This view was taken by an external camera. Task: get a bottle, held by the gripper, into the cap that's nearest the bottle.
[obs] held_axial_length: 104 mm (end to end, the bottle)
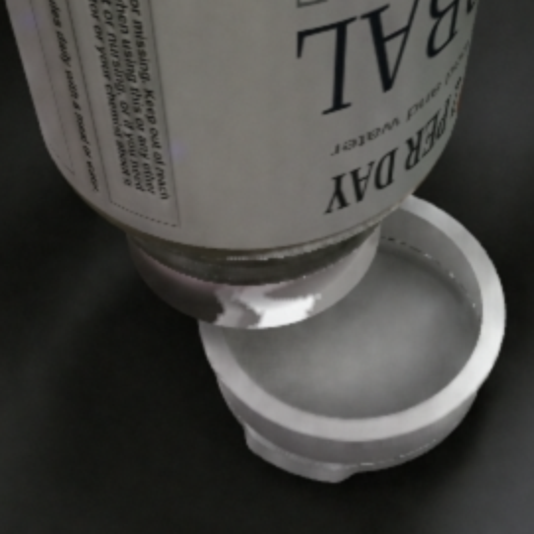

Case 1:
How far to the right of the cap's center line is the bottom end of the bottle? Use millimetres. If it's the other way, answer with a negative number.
-13

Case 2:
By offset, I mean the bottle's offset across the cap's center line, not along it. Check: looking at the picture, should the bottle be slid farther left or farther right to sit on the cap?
Farther right

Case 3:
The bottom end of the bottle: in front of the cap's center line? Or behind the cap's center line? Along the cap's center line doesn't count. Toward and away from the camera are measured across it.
behind

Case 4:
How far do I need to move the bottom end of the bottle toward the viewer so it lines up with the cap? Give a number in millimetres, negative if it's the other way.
+12

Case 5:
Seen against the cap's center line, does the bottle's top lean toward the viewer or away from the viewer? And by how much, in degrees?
0.8 degrees away

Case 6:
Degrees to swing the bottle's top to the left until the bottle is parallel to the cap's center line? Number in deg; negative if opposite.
+0.8

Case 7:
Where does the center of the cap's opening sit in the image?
(349, 302)

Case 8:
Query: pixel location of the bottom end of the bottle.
(252, 222)

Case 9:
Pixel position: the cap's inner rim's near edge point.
(354, 420)

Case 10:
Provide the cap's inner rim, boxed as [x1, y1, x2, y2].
[219, 199, 482, 419]

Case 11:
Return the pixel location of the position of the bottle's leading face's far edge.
(254, 127)

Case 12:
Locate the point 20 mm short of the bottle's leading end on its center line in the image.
(248, 121)

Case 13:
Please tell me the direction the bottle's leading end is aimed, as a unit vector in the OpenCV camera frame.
[0.05, 0.52, 0.85]

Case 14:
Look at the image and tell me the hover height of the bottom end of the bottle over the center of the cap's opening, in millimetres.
2

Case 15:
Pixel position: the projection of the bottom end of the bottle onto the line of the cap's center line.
(350, 292)

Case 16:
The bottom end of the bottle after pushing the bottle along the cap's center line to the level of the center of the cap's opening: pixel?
(253, 232)

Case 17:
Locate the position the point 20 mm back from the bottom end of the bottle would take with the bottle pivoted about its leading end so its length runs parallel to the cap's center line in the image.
(245, 123)

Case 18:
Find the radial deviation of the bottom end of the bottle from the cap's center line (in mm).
18
